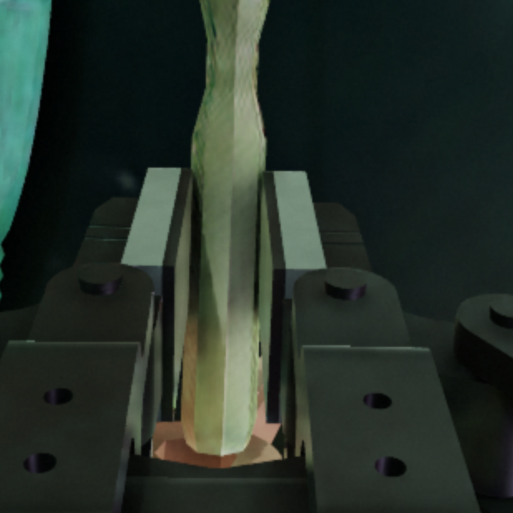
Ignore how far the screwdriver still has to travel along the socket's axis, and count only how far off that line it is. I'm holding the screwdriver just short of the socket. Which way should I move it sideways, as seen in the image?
Left.
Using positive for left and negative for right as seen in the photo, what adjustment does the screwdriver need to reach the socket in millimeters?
+3.2 mm
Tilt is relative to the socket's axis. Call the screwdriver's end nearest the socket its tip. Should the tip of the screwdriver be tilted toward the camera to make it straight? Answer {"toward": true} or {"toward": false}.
{"toward": false}
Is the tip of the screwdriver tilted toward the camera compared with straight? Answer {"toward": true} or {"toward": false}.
{"toward": true}
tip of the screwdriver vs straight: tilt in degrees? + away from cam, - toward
-2°
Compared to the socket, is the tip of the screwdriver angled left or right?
Right.
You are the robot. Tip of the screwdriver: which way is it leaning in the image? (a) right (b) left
a
